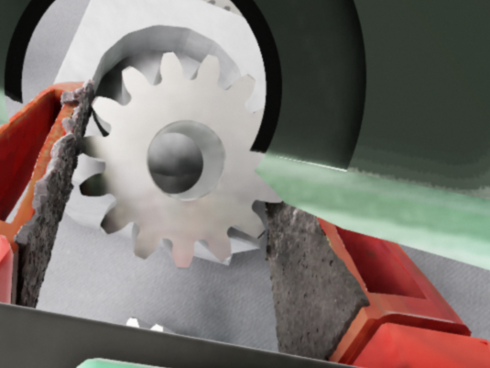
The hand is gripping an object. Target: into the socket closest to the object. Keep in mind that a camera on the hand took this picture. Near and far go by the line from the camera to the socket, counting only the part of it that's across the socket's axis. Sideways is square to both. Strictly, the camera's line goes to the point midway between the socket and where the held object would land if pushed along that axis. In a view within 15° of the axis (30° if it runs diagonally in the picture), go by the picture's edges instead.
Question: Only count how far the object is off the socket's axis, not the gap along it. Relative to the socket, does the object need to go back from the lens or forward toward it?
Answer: Back from the lens, 18.6 mm.
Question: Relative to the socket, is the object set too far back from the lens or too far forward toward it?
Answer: Too far forward toward the lens, 18.6 mm.
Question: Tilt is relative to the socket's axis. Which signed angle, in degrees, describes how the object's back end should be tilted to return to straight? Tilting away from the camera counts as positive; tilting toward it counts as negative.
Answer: +12°
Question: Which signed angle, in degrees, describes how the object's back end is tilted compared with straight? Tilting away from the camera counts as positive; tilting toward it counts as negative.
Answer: -12°
